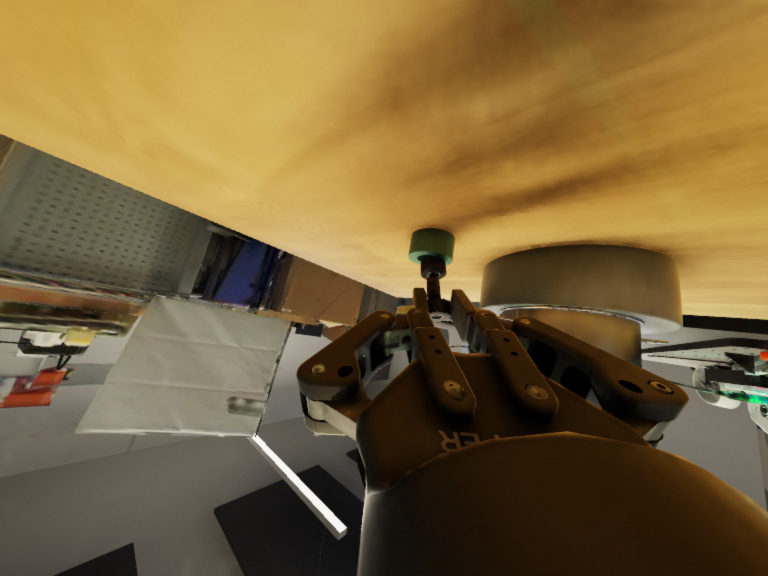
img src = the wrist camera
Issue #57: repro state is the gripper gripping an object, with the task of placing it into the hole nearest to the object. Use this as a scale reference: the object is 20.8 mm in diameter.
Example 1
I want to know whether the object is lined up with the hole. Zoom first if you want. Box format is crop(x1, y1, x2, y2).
crop(390, 240, 490, 340)
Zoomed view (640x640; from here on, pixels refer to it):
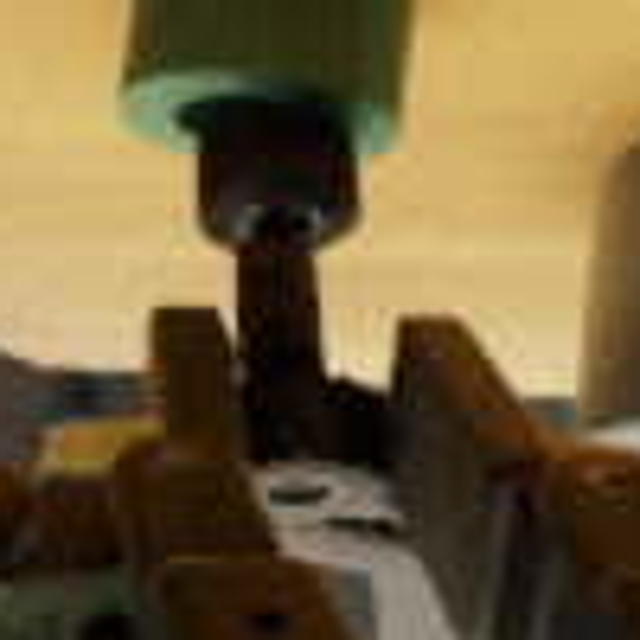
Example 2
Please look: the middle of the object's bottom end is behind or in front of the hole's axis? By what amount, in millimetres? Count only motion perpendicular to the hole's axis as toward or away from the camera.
Unclear from this view: probably between 5.0 mm in front and 6.0 mm behind. A closer look or another angle would help.
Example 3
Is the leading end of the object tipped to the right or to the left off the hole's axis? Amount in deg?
10° left
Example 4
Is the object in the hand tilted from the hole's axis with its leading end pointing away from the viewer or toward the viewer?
away
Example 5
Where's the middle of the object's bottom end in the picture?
(273, 149)
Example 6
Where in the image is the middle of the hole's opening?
(254, 126)
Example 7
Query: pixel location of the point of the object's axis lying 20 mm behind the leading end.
(283, 280)
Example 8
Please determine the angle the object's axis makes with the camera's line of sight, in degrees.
55
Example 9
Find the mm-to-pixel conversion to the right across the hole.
7.6
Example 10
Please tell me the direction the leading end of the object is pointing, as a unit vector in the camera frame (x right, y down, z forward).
[0.05, -0.88, 0.48]
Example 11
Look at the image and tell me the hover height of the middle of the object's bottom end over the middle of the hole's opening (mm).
3.6
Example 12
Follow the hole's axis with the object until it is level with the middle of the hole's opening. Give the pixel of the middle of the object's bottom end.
(277, 123)
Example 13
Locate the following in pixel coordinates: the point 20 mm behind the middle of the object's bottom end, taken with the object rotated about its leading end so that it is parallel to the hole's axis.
(252, 294)
